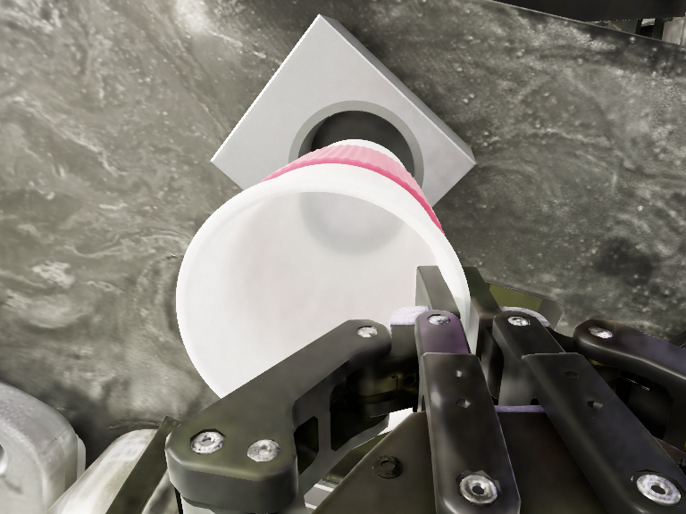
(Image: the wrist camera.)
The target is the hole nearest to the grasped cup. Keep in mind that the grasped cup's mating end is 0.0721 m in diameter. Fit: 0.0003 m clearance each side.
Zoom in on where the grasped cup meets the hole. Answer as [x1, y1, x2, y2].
[180, 70, 500, 390]
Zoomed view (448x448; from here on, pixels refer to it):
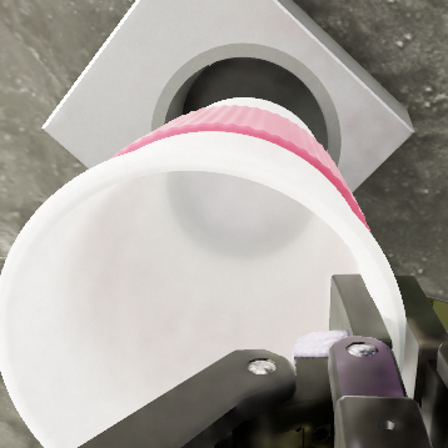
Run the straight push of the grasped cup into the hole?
Not yet. Tilt the grasped cup's back end 5° to the left, pivoting on its leading end. Move the grasped cup 2.4 mm to the left and 12.4 mm toward the top of the picture. Then guide it straight in.
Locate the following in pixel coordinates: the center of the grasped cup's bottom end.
(244, 178)
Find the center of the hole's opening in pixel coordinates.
(243, 143)
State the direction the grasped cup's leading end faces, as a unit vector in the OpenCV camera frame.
[0.09, -0.35, 0.93]
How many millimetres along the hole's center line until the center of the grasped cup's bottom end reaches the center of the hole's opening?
Can't tell exactly when looking along the axis: about 0 to 23 mm. A look from the side would help.
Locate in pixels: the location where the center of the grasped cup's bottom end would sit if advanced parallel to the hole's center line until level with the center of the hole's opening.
(248, 171)
